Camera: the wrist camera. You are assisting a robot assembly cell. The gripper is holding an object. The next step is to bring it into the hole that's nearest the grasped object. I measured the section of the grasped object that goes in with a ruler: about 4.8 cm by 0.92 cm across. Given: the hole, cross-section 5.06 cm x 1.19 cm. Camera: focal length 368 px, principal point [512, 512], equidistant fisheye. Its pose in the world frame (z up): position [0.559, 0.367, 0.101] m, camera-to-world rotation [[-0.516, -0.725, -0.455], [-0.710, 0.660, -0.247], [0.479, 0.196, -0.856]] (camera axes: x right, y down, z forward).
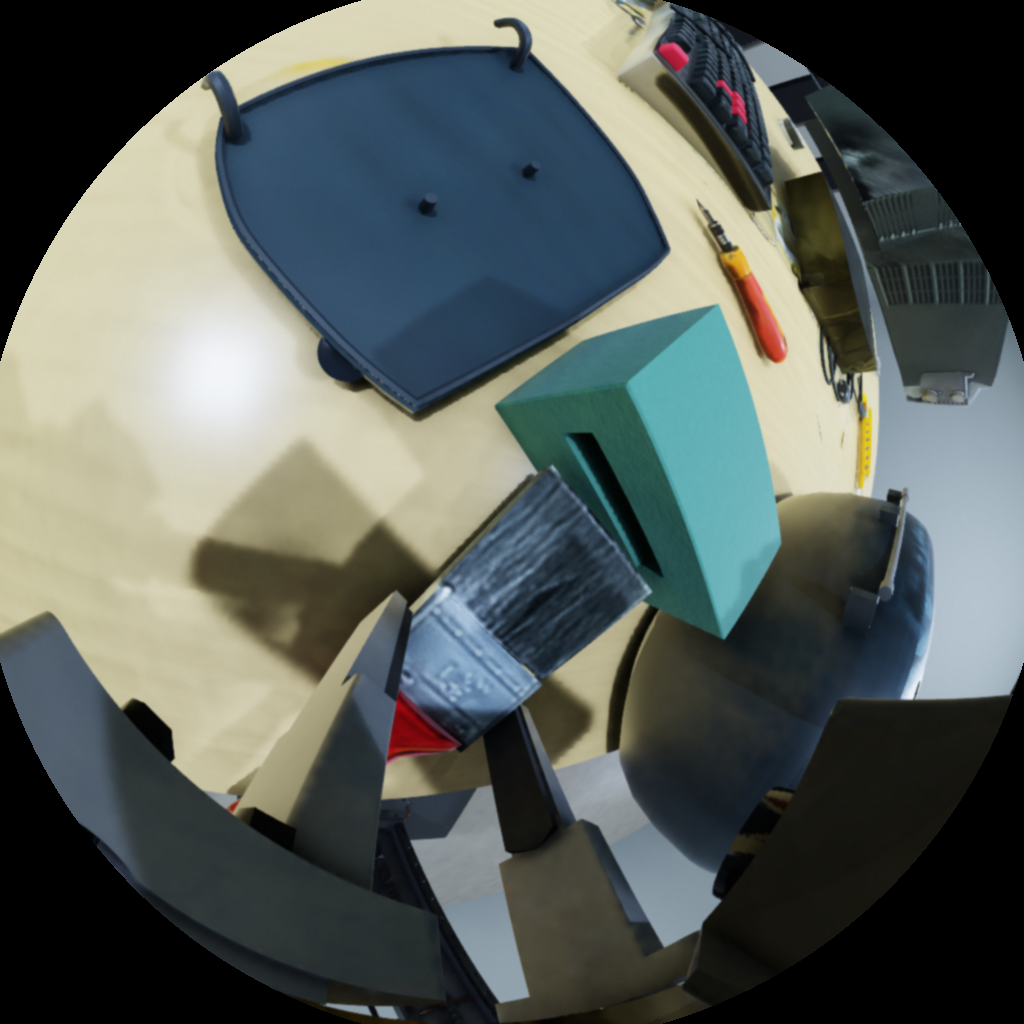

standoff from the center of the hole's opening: 4 mm
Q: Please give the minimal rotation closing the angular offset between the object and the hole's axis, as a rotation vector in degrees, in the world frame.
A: [1, 0, 0]
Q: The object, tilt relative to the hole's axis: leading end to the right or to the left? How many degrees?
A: right, 1 degree
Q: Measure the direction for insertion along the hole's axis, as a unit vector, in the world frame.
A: [0.00, -1.00, 0.00]
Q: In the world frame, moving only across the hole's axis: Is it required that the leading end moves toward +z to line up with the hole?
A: yes
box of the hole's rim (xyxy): [561, 432, 665, 578]
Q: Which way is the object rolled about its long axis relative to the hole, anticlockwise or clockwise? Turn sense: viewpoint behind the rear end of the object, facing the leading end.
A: anticlockwise
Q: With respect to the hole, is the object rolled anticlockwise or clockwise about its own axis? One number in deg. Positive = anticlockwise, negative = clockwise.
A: +18
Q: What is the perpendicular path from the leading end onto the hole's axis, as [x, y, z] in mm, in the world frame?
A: [6.0, 0.0, 7.6]
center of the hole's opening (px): [620, 512]
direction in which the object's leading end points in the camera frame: [0.72, -0.66, 0.23]
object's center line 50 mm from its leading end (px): [470, 658]
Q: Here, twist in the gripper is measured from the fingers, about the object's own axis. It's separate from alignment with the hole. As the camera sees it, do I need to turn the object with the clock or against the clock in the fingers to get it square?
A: with
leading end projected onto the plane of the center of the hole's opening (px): [609, 522]
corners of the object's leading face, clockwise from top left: [541, 468], [553, 463], [653, 591], [636, 587]
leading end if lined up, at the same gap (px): [610, 522]
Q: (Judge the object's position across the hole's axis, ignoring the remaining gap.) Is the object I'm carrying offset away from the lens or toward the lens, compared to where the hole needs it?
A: It's offset away from the lens.
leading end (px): [600, 531]
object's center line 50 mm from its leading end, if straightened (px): [472, 660]
